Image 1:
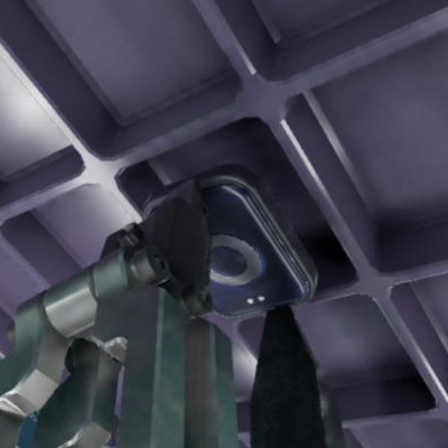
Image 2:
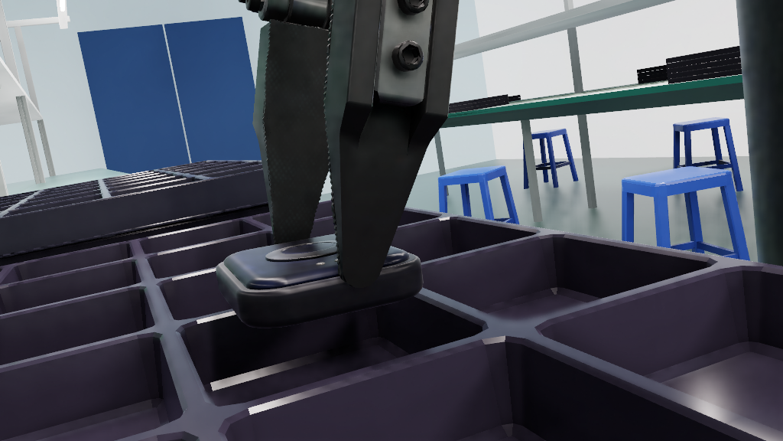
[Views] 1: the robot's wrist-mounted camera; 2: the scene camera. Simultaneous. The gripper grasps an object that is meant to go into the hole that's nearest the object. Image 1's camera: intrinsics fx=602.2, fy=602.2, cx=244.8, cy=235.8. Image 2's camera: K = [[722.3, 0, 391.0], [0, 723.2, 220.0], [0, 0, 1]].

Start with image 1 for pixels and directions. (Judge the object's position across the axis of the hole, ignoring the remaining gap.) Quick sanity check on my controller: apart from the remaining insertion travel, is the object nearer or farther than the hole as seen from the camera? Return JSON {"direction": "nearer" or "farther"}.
{"direction": "nearer"}
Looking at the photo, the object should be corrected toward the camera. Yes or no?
No
